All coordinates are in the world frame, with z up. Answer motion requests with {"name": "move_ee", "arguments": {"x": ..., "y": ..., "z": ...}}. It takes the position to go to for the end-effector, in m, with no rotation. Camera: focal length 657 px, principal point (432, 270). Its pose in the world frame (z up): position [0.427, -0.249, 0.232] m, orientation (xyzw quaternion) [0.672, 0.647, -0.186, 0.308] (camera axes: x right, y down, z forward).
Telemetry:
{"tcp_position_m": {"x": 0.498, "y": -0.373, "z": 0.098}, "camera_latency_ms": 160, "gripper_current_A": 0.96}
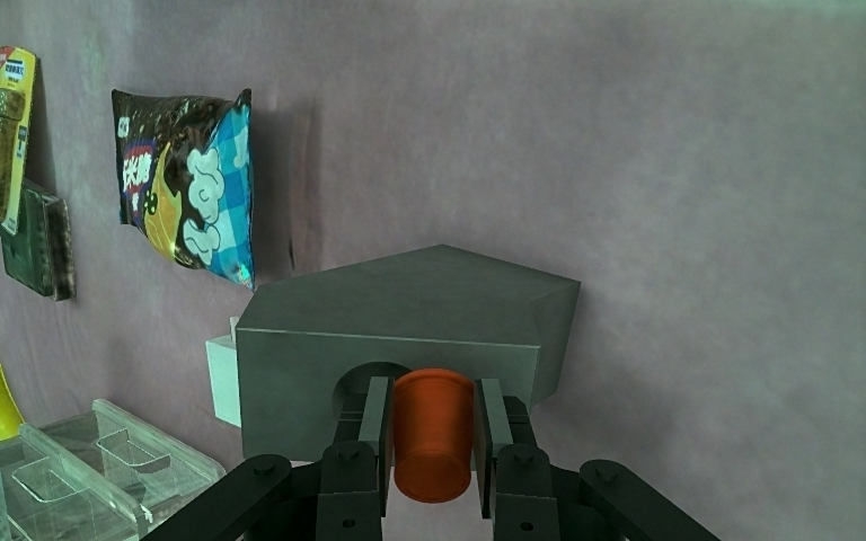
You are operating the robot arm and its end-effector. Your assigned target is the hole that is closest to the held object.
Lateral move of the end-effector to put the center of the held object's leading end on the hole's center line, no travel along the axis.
{"name": "move_ee", "arguments": {"x": 0.501, "y": -0.387, "z": 0.108}}

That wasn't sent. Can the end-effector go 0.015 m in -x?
{"name": "move_ee", "arguments": {"x": 0.483, "y": -0.373, "z": 0.098}}
